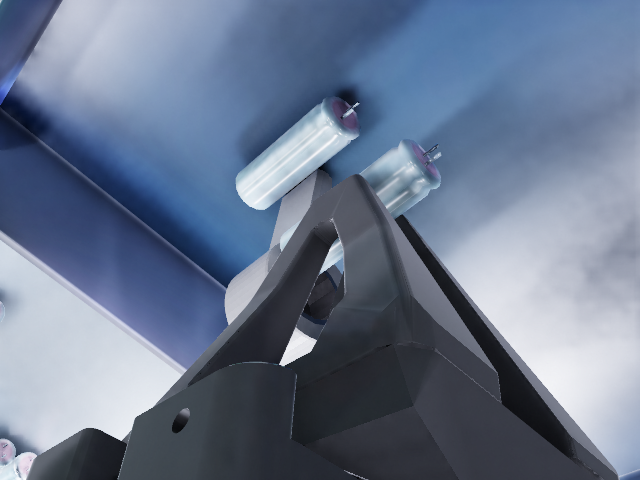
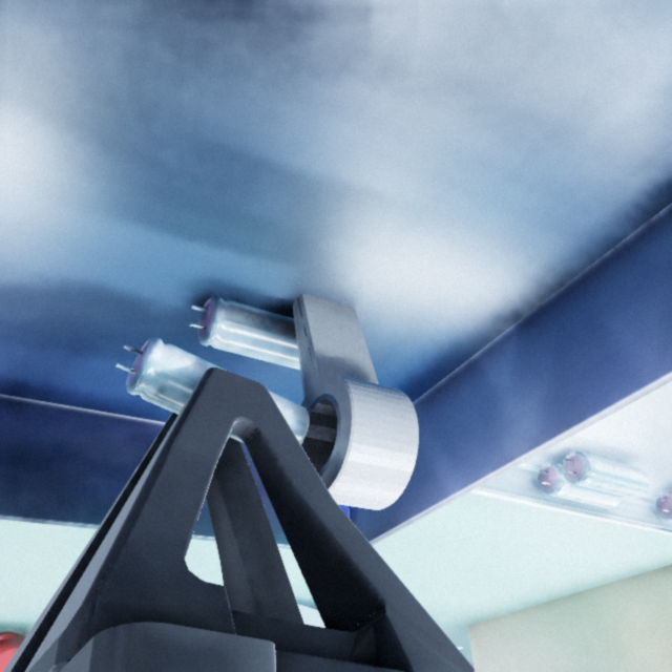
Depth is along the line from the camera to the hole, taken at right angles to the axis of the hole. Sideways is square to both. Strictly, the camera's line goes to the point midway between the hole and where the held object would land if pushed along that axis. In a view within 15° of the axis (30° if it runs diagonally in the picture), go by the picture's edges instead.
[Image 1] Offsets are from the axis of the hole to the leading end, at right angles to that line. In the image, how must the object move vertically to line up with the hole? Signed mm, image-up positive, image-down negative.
-8.9 mm
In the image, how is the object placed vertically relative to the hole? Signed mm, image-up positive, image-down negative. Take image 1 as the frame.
+8.9 mm
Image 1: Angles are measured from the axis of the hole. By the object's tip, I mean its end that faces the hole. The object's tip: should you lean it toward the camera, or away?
away
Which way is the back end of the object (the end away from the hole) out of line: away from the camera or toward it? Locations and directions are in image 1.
Away from the camera
